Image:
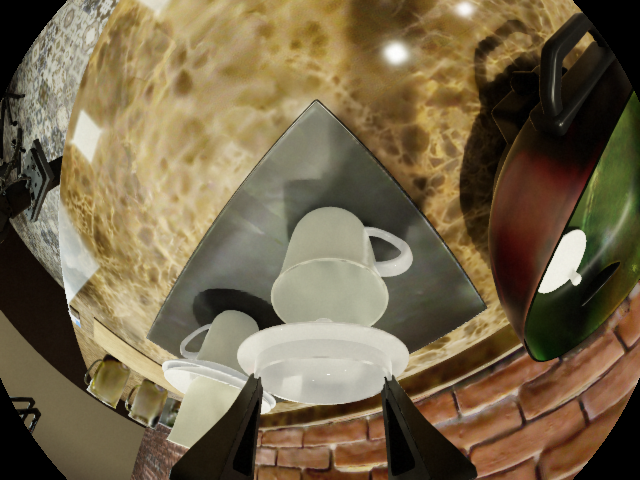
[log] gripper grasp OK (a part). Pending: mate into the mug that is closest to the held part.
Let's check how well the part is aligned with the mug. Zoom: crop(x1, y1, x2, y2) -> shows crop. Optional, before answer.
crop(220, 170, 450, 400)
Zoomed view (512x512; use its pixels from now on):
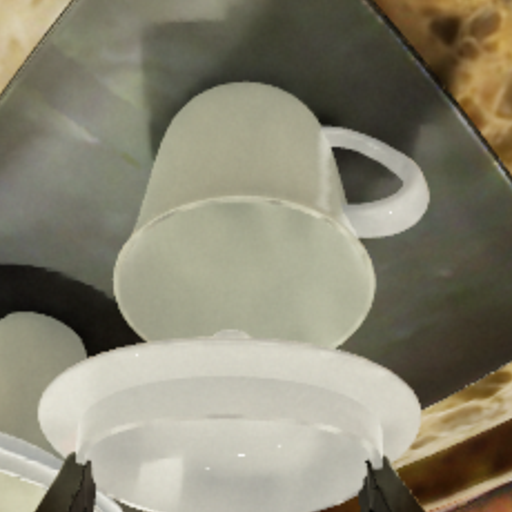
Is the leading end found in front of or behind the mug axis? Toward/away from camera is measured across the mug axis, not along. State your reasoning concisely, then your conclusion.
Leading end at (231, 336), mug at (243, 301)
Gap along the axis ≈ 19.8 mm
Pushed straight in, it lands at (233, 288)
Its miss has a component of 12.6 px toward the viewer
Scale that way ≈ 2.01 px/mm
Offset = 12.6 / 2.01 = 6.3 mm
Answer: In front
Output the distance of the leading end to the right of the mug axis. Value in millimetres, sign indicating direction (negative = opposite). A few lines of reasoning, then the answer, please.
Leading end at (231, 336), mug at (243, 301)
Gap along the axis ≈ 19.8 mm
Pushed straight in, it lands at (233, 288)
Its miss has a component of 11.2 px to the left
Scale that way ≈ 3.06 px/mm
Offset = 11.2 / 3.06 = 3.7 mm
Answer: -3.7
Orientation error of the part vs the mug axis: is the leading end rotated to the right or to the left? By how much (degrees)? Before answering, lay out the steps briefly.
Leading end at (231, 336)
30 mm back along its center line: (230, 425)
If it were straight, that would be at (227, 424)
The difference has a component of 2.4 px to the right
At about 3.83 px/mm, that's 2.4 / 3.83 = 0.6 mm
Its back end leans asin(0.6 / 30) = 1° that way, so its leading end points to the left
Answer: 1° left
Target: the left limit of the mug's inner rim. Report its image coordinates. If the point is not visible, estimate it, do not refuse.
(119, 295)
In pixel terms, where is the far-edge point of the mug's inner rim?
(241, 370)
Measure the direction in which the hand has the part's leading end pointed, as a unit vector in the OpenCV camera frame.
[0.02, -0.56, 0.83]
